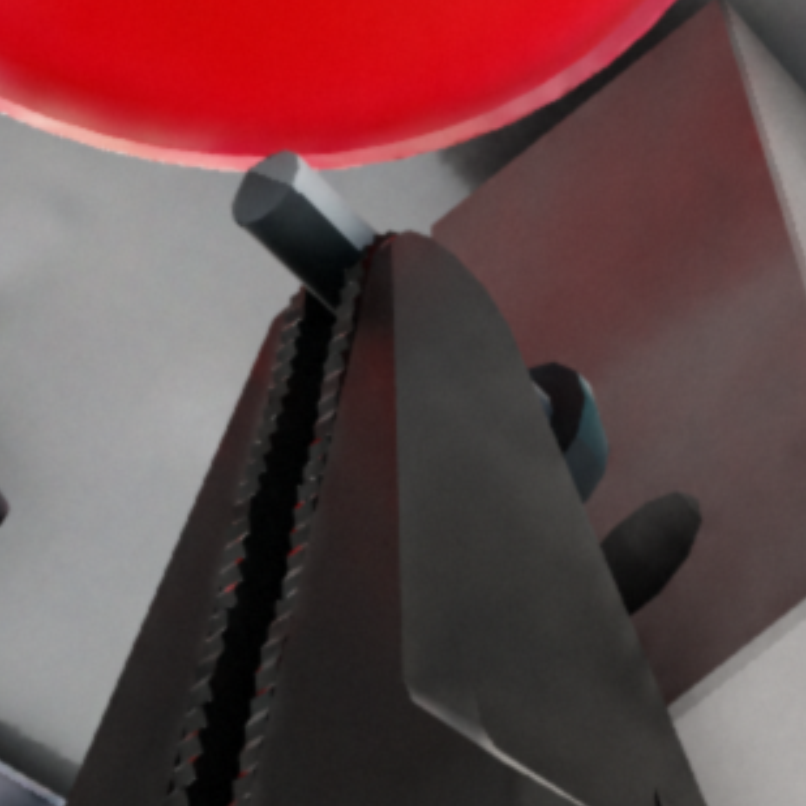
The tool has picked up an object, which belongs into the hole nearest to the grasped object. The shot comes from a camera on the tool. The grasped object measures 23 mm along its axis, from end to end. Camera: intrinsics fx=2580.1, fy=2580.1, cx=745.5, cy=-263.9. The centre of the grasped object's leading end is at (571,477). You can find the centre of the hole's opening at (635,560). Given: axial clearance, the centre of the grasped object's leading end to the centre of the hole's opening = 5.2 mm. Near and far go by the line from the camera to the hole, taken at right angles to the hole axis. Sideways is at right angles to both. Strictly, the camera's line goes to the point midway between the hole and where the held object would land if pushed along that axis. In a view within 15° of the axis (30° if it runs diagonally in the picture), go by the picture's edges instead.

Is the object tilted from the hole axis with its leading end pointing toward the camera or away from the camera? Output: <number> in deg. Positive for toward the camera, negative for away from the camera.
-11
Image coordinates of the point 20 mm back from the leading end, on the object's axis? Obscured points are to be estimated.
(287,206)
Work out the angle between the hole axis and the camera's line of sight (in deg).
65°
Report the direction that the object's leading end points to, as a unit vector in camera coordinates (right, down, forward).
[0.58, 0.70, 0.41]
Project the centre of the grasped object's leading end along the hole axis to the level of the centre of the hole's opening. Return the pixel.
(642,554)
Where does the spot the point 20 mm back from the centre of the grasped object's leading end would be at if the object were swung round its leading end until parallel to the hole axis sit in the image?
(284,170)
